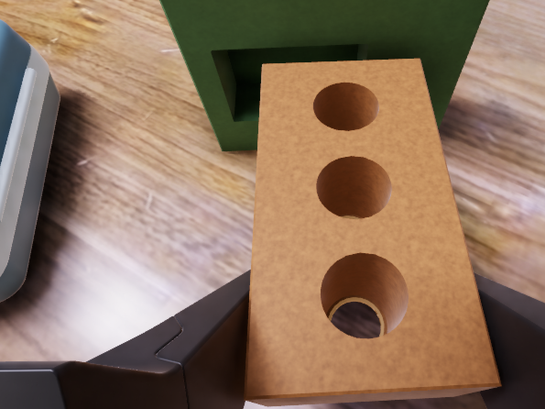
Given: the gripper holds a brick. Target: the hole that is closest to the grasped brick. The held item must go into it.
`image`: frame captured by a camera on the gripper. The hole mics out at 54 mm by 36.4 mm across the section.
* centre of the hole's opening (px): (293, 86)
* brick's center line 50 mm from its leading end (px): (351, 220)
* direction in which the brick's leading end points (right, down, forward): [-0.05, -0.87, 0.49]
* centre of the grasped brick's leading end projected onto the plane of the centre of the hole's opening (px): (338, 77)
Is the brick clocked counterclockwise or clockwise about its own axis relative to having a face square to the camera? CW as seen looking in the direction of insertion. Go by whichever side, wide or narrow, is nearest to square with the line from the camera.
clockwise
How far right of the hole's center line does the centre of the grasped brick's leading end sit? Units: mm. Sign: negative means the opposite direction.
17
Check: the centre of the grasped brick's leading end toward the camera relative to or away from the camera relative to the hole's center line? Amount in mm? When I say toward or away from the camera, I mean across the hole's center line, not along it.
toward, 3 mm
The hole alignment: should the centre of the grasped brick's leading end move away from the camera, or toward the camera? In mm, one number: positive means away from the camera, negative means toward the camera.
3
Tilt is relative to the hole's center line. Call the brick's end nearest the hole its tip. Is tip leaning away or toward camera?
away
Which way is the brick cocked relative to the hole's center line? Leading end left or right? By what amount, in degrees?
right, 1 degree
